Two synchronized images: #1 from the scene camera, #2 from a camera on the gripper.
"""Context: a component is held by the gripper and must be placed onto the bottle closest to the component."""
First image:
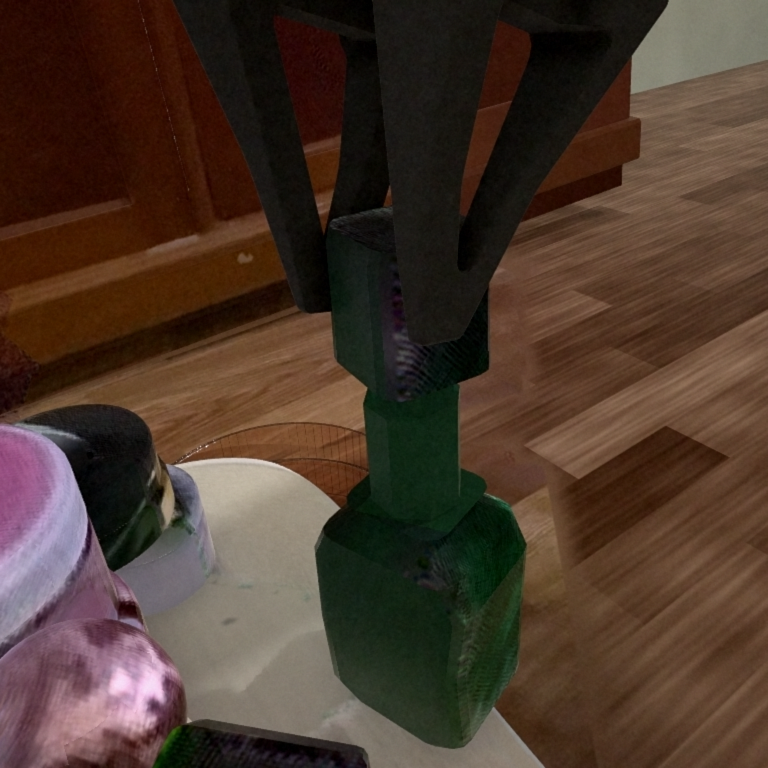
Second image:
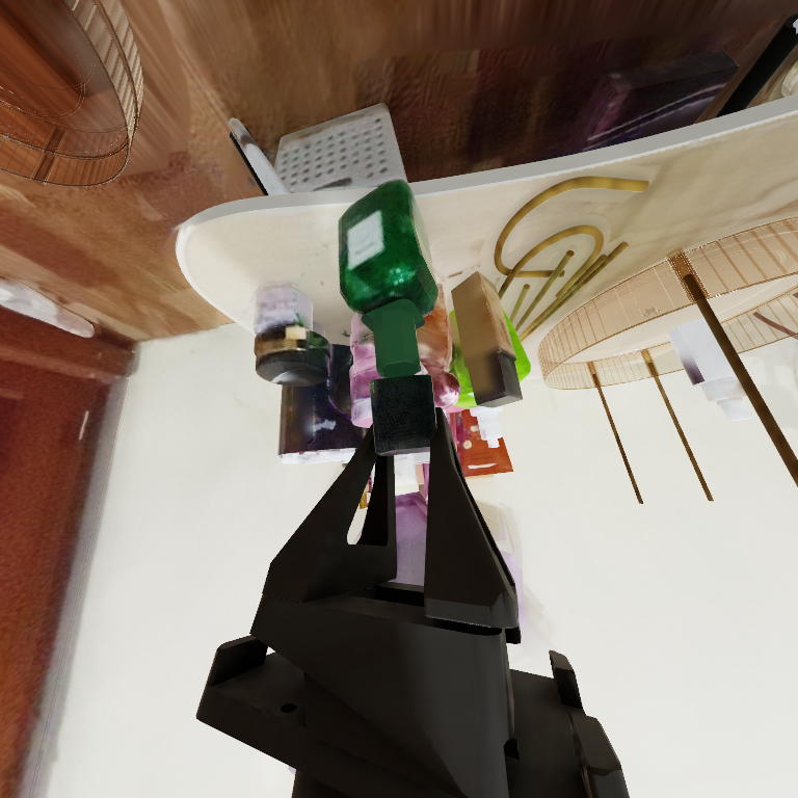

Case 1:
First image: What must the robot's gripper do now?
It's lined up and straight, so push it straight on.
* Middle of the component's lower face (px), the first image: (410, 359)
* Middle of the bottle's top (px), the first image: (411, 394)
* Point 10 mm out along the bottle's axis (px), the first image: (410, 357)
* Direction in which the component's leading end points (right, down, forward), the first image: [0.06, 0.86, 0.51]
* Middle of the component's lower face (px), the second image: (401, 387)
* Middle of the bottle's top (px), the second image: (399, 370)
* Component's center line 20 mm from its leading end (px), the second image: (405, 426)
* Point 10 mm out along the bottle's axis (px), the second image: (401, 388)
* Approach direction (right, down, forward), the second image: [-0.10, -0.95, 0.29]
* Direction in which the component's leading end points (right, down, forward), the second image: [-0.09, -0.95, 0.30]
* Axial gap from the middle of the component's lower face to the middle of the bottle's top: 9.4 mm
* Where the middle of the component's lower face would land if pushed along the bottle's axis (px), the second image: (399, 370)
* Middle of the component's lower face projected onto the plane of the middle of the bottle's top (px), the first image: (412, 394)
